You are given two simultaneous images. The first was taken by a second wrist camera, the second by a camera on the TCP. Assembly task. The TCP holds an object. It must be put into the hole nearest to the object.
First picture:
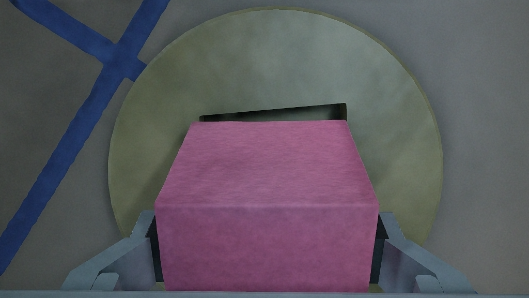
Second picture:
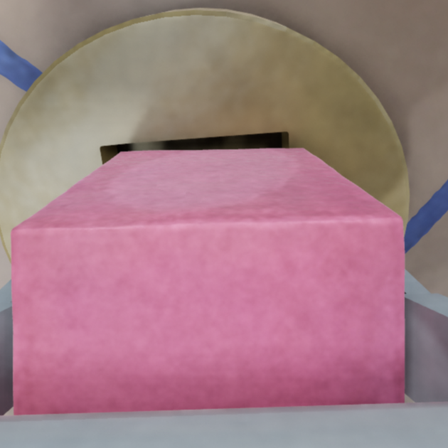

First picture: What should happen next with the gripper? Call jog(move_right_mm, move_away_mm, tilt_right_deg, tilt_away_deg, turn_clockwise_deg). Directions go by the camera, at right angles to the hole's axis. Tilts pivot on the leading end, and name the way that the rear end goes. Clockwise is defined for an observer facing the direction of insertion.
jog(4.2, 0.8, 3, -14, -4)

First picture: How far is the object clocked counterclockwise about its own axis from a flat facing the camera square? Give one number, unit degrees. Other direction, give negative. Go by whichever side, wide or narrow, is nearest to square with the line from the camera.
+0.1
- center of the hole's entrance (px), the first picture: [276, 181]
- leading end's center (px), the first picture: [267, 187]
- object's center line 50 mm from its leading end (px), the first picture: [267, 273]
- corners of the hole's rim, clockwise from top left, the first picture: [196, 114], [346, 102], [352, 243], [211, 255]
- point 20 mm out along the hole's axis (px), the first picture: [279, 195]
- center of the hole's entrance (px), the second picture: [201, 221]
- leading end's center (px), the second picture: [213, 241]
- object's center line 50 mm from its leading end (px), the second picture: [210, 376]
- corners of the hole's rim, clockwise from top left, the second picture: [98, 145], [288, 131], [293, 289], [126, 299]
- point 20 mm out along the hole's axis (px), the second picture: [197, 266]
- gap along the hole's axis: 9.7 mm
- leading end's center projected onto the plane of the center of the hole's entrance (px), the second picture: [214, 222]
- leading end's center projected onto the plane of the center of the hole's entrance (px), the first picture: [266, 180]
